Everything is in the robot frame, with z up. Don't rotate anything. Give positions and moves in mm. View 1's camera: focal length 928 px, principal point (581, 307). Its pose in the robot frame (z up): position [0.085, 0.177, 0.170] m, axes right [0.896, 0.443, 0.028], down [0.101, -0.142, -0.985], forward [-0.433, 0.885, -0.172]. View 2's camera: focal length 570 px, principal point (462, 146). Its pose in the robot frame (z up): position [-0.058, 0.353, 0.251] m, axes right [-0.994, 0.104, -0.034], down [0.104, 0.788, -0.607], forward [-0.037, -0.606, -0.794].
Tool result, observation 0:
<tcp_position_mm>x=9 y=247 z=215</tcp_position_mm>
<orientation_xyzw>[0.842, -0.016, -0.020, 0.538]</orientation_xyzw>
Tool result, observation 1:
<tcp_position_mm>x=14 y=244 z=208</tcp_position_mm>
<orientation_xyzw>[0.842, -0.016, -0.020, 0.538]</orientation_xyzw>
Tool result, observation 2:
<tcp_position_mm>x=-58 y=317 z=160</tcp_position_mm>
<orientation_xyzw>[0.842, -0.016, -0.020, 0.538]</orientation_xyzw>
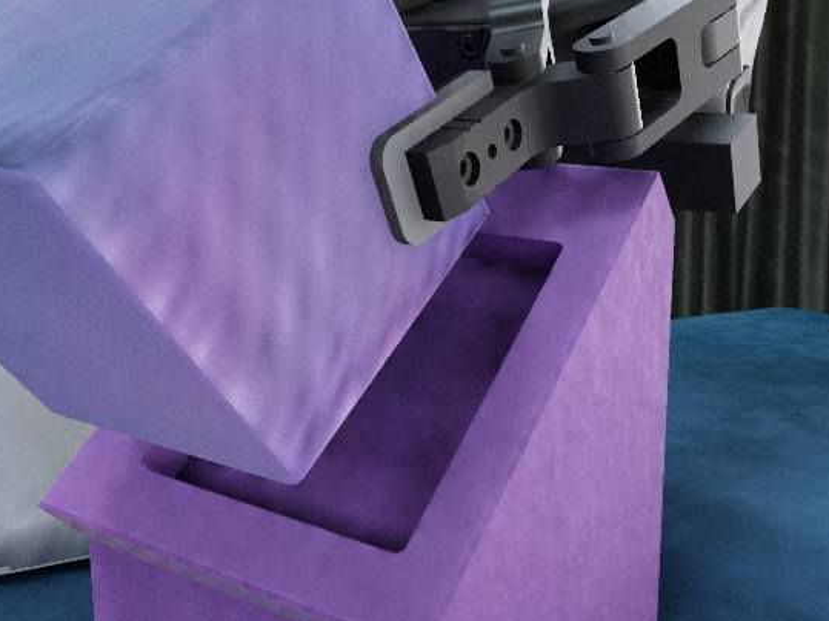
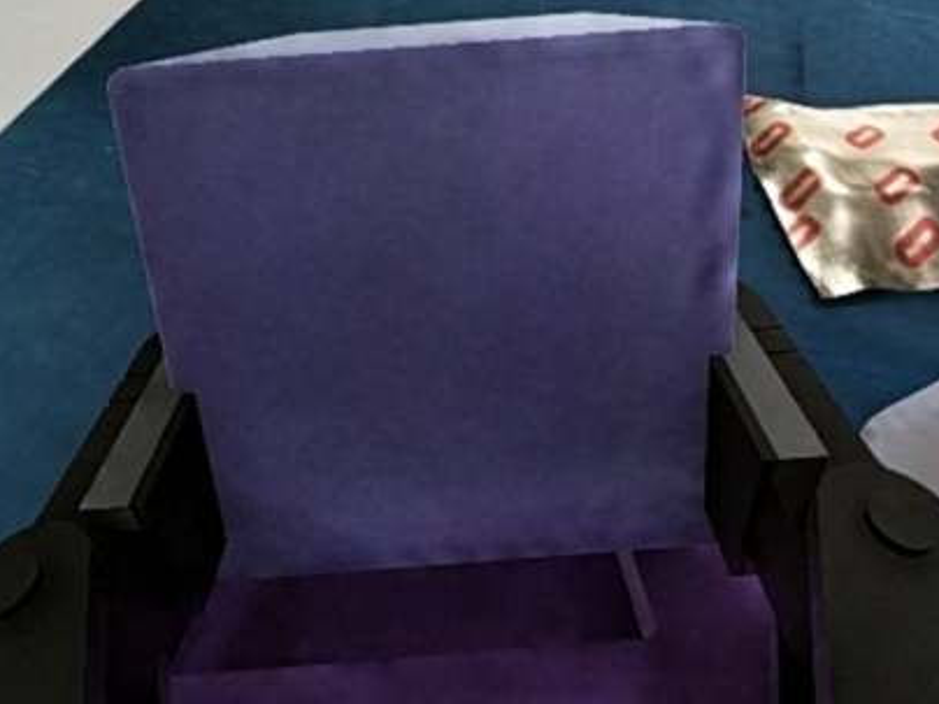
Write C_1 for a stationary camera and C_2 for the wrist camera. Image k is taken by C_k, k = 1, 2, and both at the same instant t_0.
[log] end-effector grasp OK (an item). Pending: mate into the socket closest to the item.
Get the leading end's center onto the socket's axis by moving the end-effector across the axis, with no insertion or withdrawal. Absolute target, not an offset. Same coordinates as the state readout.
x=-46 y=317 z=160
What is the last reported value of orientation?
[0.842, -0.016, -0.020, 0.538]
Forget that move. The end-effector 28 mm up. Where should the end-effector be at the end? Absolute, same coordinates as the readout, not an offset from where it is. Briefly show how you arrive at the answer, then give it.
Now at x=-58 y=317 z=160
Move by x=0 y=0 z=28
x: -58 + 0 = -58
y: 317 + 0 = 317
z: 160 + 28 = 188
Answer: x=-58 y=317 z=188
